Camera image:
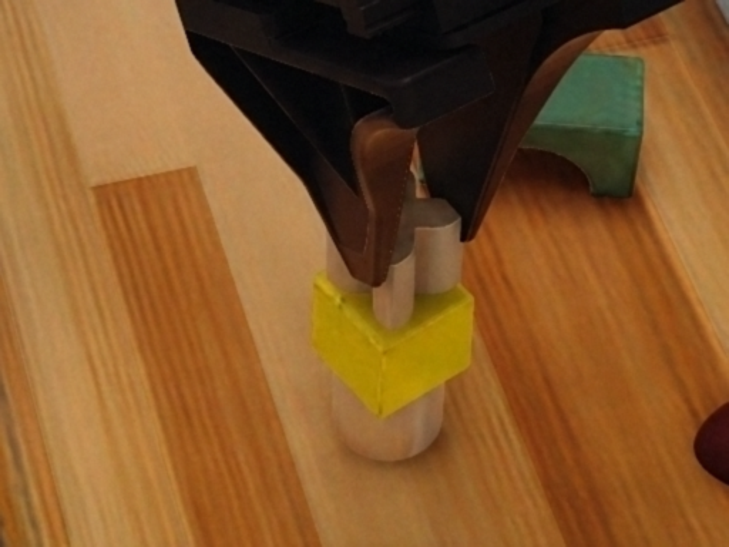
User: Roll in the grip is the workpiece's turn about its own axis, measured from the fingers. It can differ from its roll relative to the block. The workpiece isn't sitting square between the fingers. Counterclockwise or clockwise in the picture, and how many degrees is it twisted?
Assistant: Counterclockwise, 11°
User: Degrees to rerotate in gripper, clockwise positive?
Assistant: +11°
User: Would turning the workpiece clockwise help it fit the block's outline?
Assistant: Yes.
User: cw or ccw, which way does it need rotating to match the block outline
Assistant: cw
